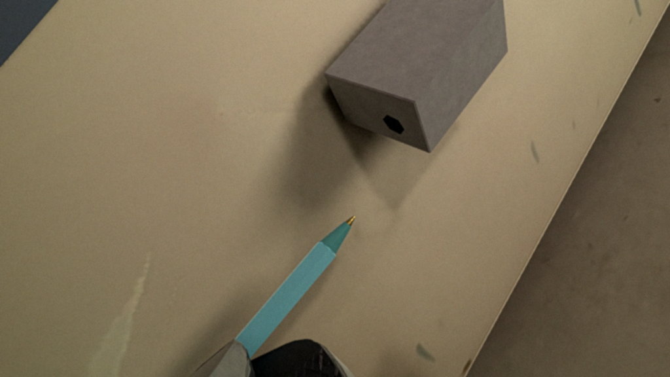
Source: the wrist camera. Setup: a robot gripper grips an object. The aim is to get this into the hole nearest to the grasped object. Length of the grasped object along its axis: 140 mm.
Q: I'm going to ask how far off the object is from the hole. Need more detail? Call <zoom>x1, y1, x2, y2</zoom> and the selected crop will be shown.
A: <zoom>220, 80, 490, 350</zoom>
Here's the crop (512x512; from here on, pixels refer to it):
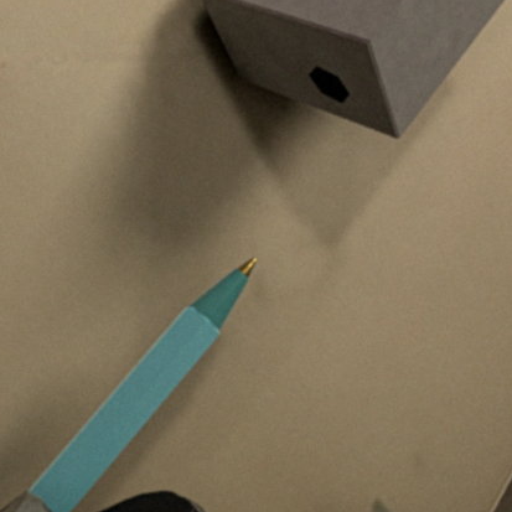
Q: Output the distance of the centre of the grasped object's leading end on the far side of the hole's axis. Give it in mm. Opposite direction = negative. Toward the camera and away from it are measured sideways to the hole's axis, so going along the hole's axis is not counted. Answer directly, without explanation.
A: +4
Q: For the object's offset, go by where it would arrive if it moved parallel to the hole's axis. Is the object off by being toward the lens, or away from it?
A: Away from the lens, 4 mm.
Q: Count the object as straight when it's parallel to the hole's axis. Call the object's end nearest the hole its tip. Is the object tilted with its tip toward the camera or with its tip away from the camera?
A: It's tilted 3° with its tip toward the camera.
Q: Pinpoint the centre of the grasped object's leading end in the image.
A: (254, 258)
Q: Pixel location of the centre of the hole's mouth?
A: (329, 85)
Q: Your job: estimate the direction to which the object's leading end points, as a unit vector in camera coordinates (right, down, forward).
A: [0.64, -0.73, 0.23]
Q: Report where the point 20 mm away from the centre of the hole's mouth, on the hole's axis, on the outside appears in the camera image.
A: (262, 167)
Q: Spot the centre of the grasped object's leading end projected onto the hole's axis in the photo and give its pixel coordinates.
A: (218, 221)
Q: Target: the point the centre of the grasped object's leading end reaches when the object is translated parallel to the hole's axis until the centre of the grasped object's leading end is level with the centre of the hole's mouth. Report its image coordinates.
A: (361, 123)
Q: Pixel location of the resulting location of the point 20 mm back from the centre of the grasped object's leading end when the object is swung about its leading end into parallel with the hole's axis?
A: (182, 350)
